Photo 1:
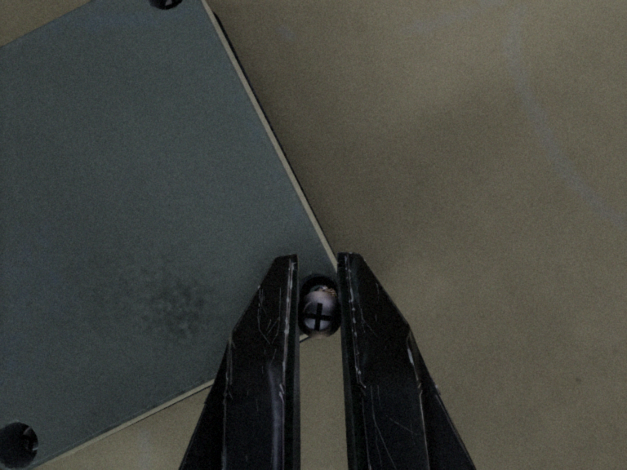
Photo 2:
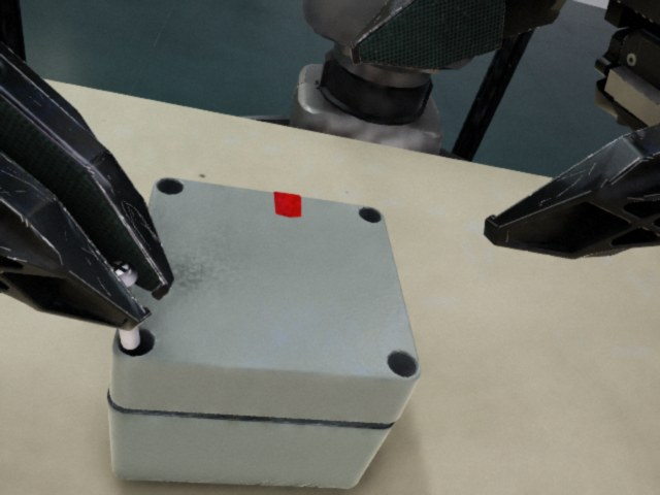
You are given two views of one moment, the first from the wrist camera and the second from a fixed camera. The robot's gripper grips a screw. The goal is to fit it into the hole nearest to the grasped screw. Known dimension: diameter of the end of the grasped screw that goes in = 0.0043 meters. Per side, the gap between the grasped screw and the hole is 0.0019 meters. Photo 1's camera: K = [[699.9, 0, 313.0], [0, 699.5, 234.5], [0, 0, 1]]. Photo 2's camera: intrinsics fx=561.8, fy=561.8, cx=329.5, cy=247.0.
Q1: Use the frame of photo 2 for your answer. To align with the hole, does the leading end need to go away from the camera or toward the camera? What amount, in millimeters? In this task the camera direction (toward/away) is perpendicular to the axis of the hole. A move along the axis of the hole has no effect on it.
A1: Away, 1.4 mm
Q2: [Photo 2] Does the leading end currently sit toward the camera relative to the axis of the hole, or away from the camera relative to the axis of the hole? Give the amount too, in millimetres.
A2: Toward, 1.4 mm
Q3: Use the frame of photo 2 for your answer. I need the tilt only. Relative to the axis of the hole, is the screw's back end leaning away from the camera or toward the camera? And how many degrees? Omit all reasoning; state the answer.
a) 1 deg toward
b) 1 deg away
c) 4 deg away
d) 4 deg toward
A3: c
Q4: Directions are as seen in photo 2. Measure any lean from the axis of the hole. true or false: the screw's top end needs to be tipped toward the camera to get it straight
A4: true
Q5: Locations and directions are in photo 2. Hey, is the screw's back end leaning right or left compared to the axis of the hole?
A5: Left
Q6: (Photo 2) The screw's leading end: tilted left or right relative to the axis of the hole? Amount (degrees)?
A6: Right, 7 deg
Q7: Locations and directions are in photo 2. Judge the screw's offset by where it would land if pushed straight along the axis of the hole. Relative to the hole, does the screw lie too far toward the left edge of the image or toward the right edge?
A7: It lies too far toward the left edge.
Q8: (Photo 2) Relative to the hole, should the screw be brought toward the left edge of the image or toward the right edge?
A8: It should be brought toward the right edge.
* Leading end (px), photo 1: (325, 296)
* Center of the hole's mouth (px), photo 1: (316, 295)
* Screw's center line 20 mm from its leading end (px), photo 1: (319, 312)
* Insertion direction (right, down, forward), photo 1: [0.07, 0.10, 0.99]
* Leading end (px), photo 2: (131, 344)
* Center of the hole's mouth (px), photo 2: (136, 341)
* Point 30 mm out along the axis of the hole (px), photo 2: (139, 249)
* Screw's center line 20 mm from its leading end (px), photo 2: (120, 281)
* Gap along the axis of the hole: 0.7 mm
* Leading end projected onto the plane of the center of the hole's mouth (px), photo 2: (131, 346)
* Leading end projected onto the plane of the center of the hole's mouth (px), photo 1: (325, 296)
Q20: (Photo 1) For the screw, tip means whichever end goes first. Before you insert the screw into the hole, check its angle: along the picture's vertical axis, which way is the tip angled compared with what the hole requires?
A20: Up
